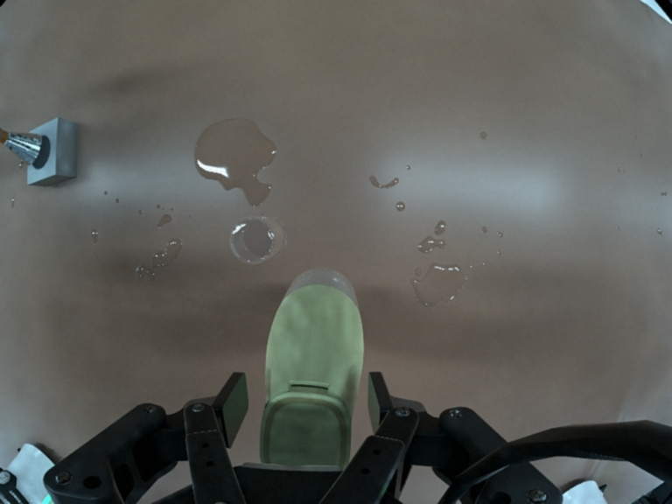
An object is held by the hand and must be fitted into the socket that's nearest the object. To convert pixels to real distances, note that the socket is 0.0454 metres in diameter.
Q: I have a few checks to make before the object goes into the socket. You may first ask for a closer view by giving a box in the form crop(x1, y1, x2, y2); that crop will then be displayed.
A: crop(0, 90, 100, 190)
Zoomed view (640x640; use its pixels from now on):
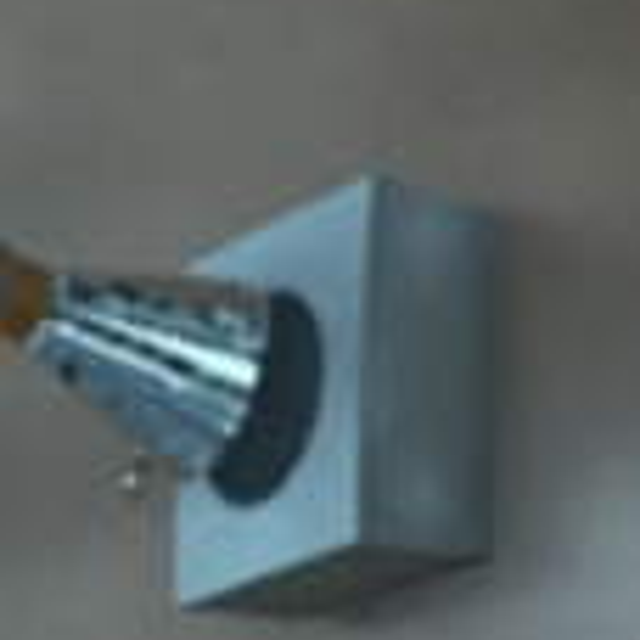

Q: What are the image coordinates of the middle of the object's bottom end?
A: (213, 381)

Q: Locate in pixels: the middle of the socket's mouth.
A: (260, 399)

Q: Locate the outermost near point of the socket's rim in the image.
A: (318, 410)

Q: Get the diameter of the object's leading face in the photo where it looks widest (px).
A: 216 px

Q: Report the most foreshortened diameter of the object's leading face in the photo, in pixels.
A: 78 px

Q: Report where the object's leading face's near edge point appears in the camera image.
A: (255, 386)

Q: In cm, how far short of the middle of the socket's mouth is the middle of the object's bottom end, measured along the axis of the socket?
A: 0.62 cm

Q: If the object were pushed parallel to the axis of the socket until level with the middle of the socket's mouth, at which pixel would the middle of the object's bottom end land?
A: (234, 385)

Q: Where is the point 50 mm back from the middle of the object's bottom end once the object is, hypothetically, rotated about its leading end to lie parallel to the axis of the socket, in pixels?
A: (38, 348)

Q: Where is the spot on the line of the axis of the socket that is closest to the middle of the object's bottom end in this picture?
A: (239, 395)

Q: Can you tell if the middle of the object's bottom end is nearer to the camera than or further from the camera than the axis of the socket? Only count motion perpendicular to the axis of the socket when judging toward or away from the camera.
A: further

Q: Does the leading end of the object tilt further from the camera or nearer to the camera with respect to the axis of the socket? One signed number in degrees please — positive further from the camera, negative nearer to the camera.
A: -9.6

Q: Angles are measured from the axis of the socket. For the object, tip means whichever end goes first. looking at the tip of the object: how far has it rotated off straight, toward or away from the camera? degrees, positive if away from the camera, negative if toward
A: -9.6°

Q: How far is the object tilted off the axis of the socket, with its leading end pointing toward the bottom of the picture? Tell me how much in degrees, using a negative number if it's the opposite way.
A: 8.7

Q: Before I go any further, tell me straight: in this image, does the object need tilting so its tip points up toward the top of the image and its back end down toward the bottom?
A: Yes
